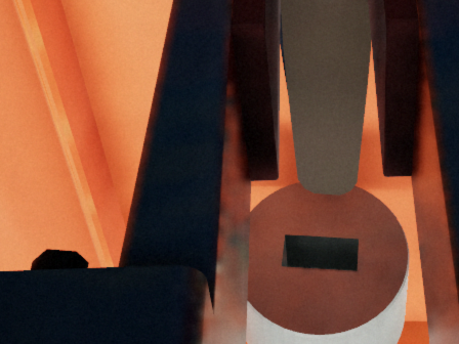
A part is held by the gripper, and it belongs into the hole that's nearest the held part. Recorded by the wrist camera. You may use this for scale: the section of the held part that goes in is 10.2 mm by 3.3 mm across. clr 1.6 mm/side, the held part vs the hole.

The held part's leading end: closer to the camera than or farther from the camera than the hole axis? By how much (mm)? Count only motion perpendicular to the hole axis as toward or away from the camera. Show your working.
Leading end at (328, 185), hole at (320, 252)
Gap along the axis ≈ 18.1 mm
Pushed straight in, it lands at (329, 244)
Its miss has a component of 7.6 px farther from the camera
Scale that way ≈ 4.97 px/mm
Offset = 7.6 / 4.97 = 1.5 mm
Final answer: farther, 1.5 mm
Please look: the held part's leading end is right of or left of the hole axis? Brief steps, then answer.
Leading end at (328, 185), hole at (320, 252)
Gap along the axis ≈ 18.1 mm
Pushed straight in, it lands at (329, 244)
Its miss has a component of 9.3 px right
Scale that way ≈ 5.61 px/mm
Offset = 9.3 / 5.61 = 1.7 mm
Final answer: right
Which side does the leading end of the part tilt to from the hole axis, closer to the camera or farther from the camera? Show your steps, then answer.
If it were straight, the part would be seen about 35° from end-on
It's seen about 33° from end-on
Its rear end leans 35 - 33 = 2° closer to the camera, so its leading end points farther from the camera
Final answer: farther
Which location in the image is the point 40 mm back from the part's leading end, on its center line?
(322, 25)
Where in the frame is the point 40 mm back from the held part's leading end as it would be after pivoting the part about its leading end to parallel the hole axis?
(324, 19)
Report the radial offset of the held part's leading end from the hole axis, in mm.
2.3 mm
